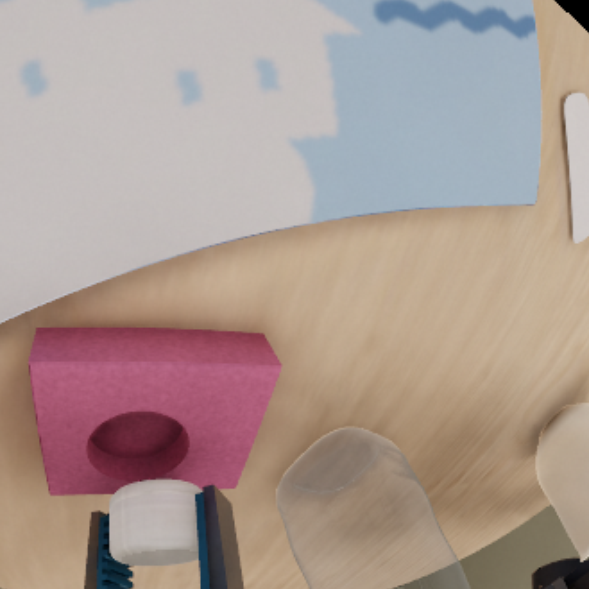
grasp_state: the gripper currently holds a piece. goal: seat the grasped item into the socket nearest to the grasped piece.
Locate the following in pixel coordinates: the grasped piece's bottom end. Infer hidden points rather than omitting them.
(157, 495)
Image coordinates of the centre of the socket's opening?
(138, 449)
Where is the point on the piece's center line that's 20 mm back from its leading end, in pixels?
(161, 553)
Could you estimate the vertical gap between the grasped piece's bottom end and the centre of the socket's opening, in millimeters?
12.5 mm
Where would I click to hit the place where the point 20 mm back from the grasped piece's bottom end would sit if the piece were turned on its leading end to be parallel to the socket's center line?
(165, 547)
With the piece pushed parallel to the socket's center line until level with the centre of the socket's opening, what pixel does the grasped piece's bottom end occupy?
(153, 467)
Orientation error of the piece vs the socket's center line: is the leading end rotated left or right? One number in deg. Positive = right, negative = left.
+5
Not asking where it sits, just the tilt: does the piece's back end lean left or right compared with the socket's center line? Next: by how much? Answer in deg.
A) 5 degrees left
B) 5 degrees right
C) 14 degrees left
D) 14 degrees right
A
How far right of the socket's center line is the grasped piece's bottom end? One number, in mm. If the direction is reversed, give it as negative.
+4.4
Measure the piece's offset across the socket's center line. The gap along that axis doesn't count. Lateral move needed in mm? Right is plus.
-4.4 mm
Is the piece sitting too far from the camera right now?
Yes
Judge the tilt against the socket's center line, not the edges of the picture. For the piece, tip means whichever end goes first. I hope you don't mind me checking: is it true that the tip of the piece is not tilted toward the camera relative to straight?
No
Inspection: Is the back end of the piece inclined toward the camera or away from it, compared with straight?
The back end is inclined 15° away from the camera.
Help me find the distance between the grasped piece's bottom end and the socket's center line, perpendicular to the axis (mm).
11.4 mm
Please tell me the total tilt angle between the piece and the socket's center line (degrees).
15 degrees
